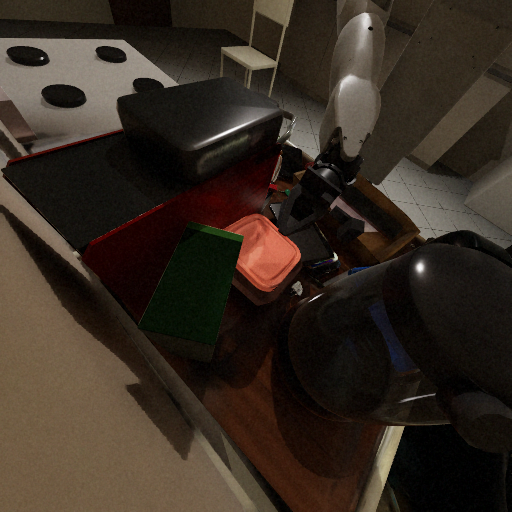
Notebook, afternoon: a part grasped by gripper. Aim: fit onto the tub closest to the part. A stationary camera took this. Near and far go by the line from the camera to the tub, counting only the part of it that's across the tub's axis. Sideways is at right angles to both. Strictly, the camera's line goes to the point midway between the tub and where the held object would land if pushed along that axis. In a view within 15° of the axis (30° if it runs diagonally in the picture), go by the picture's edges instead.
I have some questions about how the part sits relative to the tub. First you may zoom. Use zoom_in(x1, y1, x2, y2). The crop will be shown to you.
zoom_in(160, 210, 330, 380)
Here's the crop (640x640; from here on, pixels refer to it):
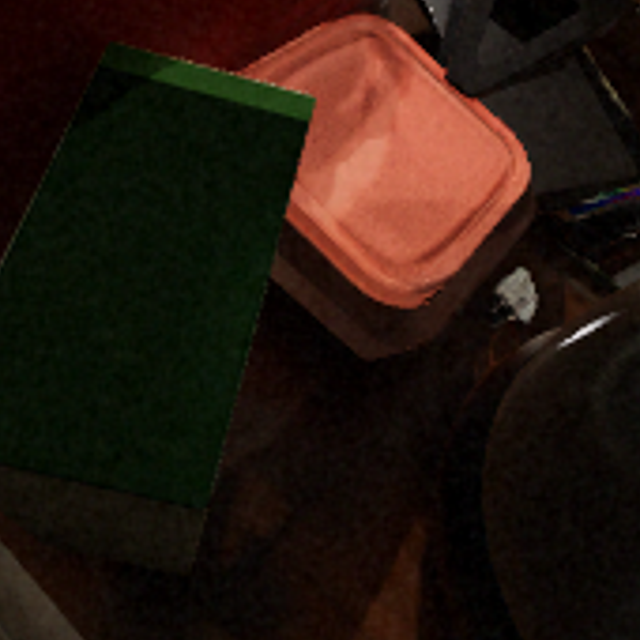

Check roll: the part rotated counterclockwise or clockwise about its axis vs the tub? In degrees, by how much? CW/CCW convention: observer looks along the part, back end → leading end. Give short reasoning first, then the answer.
Across its leading end, its midline runs from (280, 54) to (479, 244)
Matched to the tub, that would run from (280, 54) to (479, 244)
So it's rolled about 0°
Final answer: 0°

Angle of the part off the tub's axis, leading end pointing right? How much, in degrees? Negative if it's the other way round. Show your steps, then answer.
Leading end at (378, 147)
10 mm back along its center line: (390, 132)
If it were straight, that would be at (384, 133)
The difference has a component of 4.8 px right
At about 2.7 px/mm, that's 4.8 / 2.7 = 1.8 mm
Its back end leans asin(1.8 / 10) = 10° that way, so its leading end points left
Final answer: -10

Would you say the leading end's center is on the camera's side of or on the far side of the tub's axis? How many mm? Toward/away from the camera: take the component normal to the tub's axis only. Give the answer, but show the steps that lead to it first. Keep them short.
Leading end at (378, 147), tub at (391, 195)
Gap along the axis ≈ 17.6 mm
Pushed straight on, it lands at (368, 171)
Its miss has a component of 12.7 px away from the camera
Scale that way ≈ 2.1 px/mm
Offset = 12.7 / 2.1 = 6.0 mm
Final answer: far side, 6.0 mm

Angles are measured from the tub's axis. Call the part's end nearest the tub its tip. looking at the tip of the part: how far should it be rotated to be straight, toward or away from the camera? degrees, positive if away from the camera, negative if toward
+10°

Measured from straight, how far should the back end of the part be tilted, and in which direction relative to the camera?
10°, toward the camera

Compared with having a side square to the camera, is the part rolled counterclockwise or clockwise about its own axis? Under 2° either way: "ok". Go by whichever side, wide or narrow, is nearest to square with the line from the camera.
clockwise

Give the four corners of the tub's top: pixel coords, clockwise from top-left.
(209, 194), (375, 57), (554, 196), (410, 372)

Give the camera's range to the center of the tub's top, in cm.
30.1 cm

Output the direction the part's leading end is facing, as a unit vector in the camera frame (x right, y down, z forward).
[-0.42, 0.55, 0.72]

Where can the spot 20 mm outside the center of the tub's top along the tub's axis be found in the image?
(404, 169)

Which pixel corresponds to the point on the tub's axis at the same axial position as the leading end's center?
(402, 173)
